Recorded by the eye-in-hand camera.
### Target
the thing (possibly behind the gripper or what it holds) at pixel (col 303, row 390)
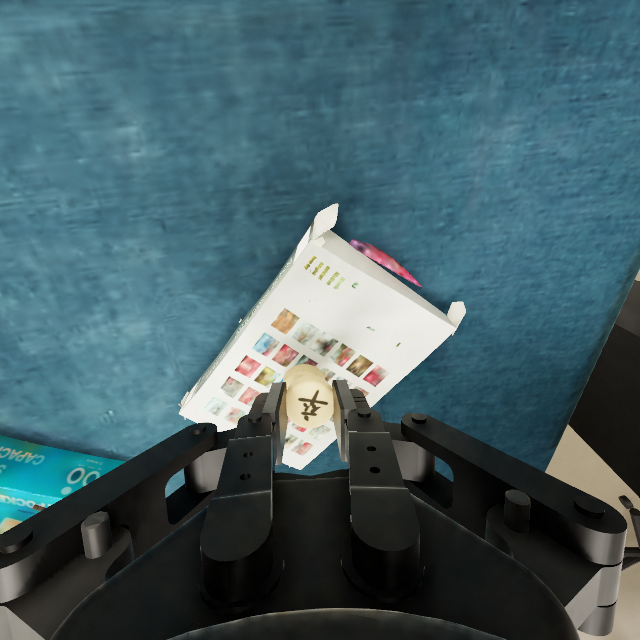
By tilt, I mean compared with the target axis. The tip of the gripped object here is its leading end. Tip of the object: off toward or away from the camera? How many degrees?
Away, 20°

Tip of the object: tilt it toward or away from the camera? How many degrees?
Toward, 20°

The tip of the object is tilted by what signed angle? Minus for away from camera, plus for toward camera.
-20°

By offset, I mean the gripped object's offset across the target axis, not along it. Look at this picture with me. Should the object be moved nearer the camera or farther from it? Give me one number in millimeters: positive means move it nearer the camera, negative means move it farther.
-8.2 mm

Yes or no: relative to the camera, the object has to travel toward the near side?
No

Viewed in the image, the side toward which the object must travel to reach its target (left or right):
Left
